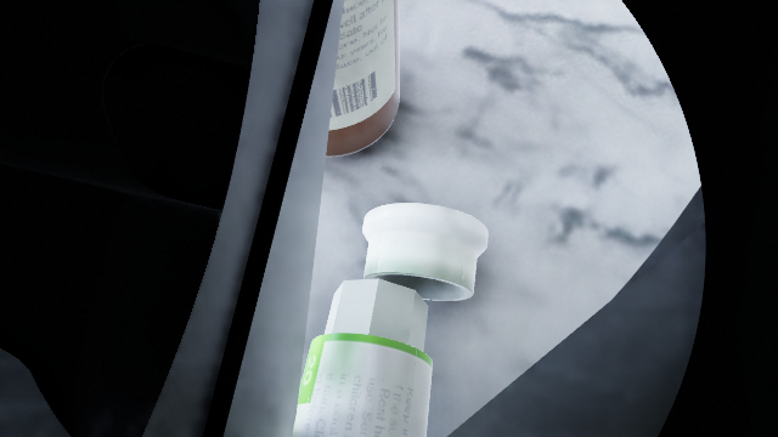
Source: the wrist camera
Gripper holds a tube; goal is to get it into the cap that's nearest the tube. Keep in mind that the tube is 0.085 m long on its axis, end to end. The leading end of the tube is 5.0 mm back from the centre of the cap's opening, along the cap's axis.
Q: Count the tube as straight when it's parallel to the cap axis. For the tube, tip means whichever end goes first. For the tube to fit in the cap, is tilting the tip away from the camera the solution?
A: No
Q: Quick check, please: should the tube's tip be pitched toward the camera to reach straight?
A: Yes
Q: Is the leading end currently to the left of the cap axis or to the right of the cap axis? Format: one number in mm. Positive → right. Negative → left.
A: -8.9
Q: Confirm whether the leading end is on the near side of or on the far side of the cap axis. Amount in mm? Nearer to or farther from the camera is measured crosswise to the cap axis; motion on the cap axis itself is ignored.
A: near side, 3.0 mm
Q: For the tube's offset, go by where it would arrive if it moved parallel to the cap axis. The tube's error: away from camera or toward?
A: Toward the camera.
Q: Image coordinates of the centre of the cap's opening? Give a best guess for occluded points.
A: x=417, y=288
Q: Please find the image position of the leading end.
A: x=380, y=299
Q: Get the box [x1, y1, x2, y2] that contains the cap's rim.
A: [370, 274, 466, 299]
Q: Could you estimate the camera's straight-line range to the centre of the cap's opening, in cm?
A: 11.3 cm
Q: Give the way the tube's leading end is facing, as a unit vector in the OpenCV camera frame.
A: [0.15, -0.82, 0.55]
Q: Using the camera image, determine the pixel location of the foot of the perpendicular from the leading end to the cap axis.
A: x=415, y=307
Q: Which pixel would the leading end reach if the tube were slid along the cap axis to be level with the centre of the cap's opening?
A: x=384, y=280
